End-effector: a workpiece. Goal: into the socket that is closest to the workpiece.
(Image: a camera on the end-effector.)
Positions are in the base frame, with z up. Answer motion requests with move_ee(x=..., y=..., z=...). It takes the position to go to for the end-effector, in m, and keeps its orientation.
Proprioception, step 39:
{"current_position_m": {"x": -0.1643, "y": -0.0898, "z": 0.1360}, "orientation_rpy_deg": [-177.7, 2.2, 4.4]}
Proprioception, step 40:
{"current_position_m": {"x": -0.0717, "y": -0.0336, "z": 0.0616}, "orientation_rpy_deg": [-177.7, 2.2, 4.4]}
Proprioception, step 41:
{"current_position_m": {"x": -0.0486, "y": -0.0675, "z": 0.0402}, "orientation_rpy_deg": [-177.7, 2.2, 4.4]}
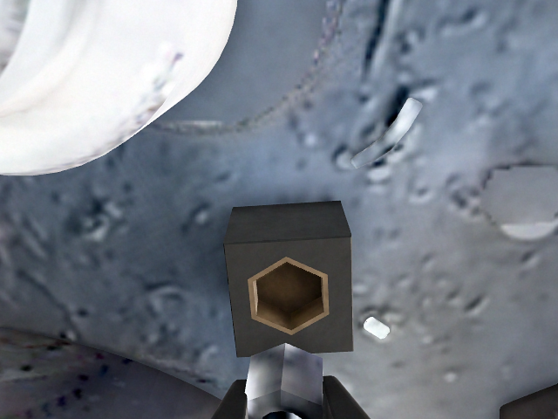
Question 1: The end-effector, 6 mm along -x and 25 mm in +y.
move_ee(x=-0.0546, y=-0.0425, z=0.0402)
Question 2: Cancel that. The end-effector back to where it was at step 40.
move_ee(x=-0.0717, y=-0.0336, z=0.0616)
